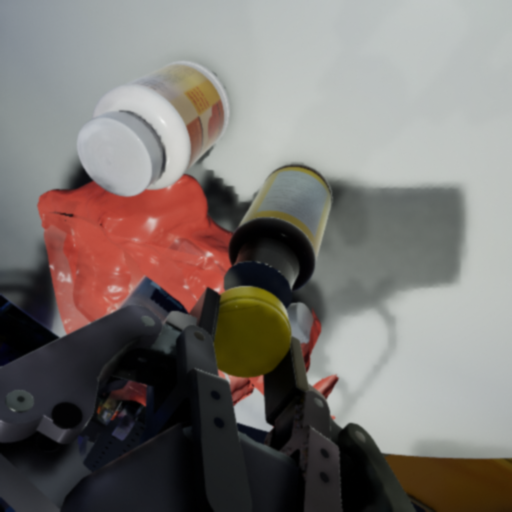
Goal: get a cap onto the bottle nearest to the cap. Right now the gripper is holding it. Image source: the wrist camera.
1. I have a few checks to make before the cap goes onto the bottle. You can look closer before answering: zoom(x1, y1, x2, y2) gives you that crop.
zoom(140, 230, 320, 410)
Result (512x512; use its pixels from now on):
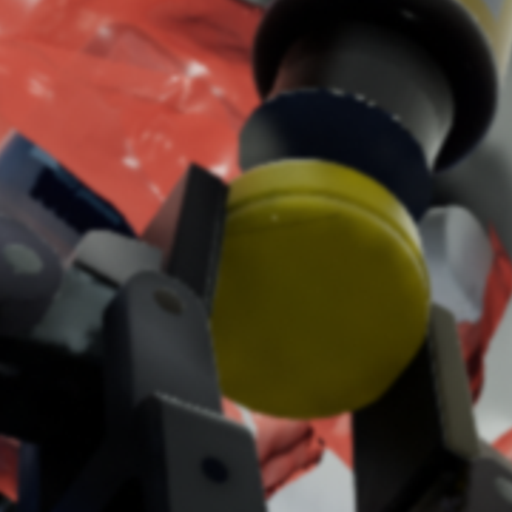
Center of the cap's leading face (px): (303, 267)
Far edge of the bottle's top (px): (305, 237)
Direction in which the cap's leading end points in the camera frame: [0.00, -0.37, 0.93]
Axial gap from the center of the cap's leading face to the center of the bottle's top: 20 mm

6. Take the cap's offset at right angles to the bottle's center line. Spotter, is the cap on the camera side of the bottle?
No
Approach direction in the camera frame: [0.27, -0.57, 0.78]
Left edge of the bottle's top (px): (238, 132)
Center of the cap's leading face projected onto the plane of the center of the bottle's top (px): (335, 190)

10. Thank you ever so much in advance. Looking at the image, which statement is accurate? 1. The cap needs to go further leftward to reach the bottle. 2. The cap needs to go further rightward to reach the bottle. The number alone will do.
1

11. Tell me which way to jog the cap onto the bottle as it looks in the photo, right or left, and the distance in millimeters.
Left, 2 millimeters
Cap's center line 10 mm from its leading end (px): (301, 301)
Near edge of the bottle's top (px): (363, 99)
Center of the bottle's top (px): (332, 172)

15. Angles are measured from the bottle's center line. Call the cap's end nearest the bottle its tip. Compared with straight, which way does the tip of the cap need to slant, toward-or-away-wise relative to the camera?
Toward the camera

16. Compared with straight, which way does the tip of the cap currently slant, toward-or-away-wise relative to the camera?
Away from the camera
